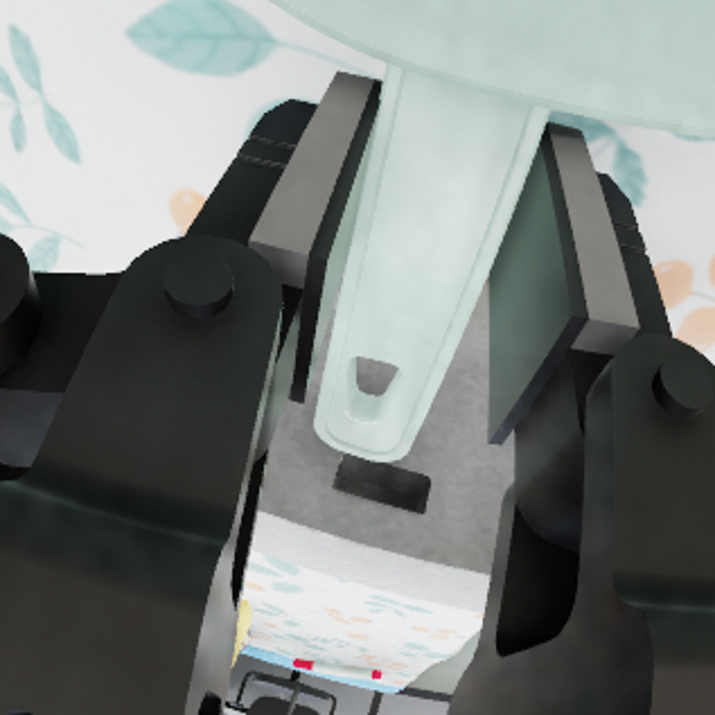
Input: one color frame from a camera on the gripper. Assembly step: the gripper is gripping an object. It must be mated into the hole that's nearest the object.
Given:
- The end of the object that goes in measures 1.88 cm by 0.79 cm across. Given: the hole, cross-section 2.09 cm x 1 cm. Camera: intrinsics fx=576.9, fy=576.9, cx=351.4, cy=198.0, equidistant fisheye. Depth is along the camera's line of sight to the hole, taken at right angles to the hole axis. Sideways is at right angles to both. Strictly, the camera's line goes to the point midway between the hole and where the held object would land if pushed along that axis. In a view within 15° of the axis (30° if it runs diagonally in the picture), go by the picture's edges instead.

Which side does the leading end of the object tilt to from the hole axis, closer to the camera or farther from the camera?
closer
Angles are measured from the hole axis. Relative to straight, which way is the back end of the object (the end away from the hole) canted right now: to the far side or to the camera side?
Far side
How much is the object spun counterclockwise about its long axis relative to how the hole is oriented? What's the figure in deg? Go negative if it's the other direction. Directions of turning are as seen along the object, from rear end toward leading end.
0
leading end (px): (358, 441)
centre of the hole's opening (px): (383, 483)
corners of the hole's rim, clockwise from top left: (343, 451), (432, 476), (424, 514), (331, 488)
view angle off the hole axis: 28°
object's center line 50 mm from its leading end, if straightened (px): (423, 259)
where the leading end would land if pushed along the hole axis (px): (346, 473)
